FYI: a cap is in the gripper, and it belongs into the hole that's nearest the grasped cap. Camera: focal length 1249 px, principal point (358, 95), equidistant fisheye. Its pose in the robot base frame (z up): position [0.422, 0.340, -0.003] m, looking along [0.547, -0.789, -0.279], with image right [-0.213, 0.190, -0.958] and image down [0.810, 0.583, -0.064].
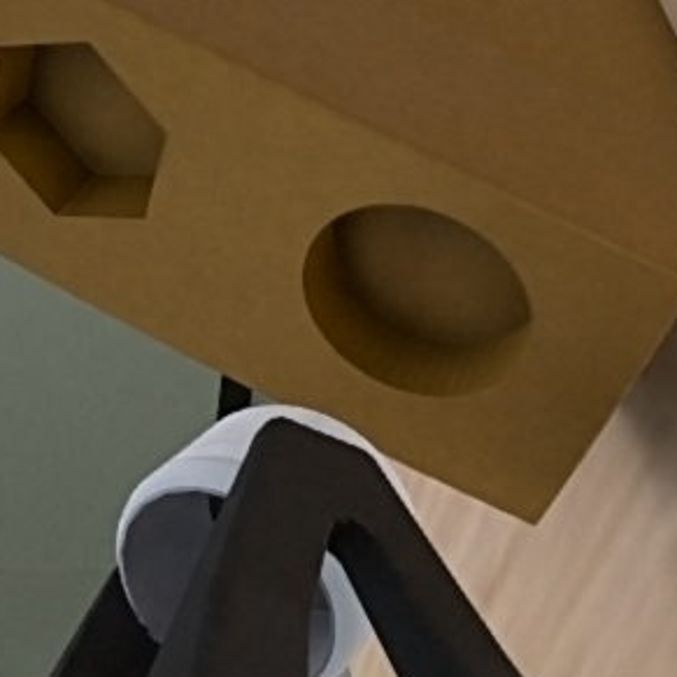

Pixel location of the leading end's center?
(307, 512)
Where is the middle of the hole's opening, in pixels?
(414, 305)
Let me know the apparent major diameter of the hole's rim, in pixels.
240 px
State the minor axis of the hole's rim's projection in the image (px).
179 px
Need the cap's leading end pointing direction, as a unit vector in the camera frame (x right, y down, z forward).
[0.42, -0.18, 0.89]
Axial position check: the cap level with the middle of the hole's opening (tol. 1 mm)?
no
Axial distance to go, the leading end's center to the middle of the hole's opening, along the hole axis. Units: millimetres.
36.0 mm
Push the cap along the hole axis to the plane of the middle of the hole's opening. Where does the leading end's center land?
(396, 342)
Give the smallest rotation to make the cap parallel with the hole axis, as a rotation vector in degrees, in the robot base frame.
[-9, 8, -12]
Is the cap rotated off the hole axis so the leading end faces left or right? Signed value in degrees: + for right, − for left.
+11
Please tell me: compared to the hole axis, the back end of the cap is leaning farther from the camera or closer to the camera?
closer
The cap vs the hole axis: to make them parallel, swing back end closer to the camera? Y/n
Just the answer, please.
no
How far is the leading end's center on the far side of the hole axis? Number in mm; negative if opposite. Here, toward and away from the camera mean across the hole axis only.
+8.3
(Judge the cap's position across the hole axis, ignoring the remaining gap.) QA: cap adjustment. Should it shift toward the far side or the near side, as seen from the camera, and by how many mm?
Near side, 8.3 mm
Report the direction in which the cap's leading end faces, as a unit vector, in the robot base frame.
[0.25, -0.73, -0.64]
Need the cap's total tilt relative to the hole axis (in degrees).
17°
